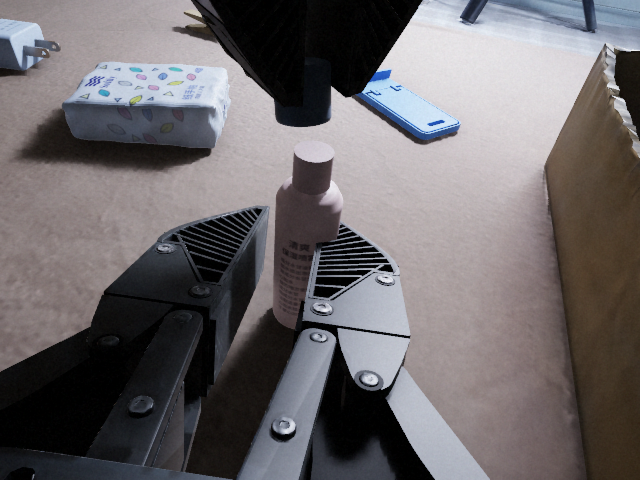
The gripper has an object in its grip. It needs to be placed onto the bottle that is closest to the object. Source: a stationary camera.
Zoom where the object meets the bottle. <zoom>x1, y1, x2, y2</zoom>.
<zoom>250, 80, 360, 190</zoom>
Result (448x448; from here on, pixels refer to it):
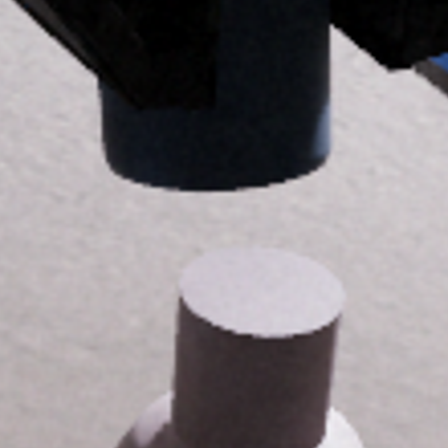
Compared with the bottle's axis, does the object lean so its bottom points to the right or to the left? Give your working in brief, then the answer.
Bottom at (218, 164)
10 mm back along its center line: (211, 7)
If it were straight, that would be at (229, 18)
The difference has a component of 18.6 px to the left
At about 15.83 px/mm, that's 18.6 / 15.83 = 1.2 mm
Its tail end leans asin(1.2 / 10) = 7° that way, so its bottom points to the right
=> Right
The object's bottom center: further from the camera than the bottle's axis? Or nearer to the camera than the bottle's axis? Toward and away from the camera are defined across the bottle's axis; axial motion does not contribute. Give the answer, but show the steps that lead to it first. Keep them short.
Bottom at (218, 164), bottle at (262, 289)
Gap along the axis ≈ 8.3 mm
Pushed straight on, it lands at (211, 272)
Its miss has a component of 12.4 px further from the camera
Scale that way ≈ 7.63 px/mm
Offset = 12.4 / 7.63 = 1.6 mm
=> Further
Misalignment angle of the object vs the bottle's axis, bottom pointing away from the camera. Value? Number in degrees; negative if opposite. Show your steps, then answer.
If it were straight, the object would be seen about 62° from end-on
It's seen about 75° from end-on
Its tail end leans 75 - 62 = 13° further from the camera, so its bottom points nearer to the camera
=> -13
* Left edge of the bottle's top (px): (178, 281)
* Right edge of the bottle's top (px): (345, 296)
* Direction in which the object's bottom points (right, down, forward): [0.03, 0.86, 0.50]
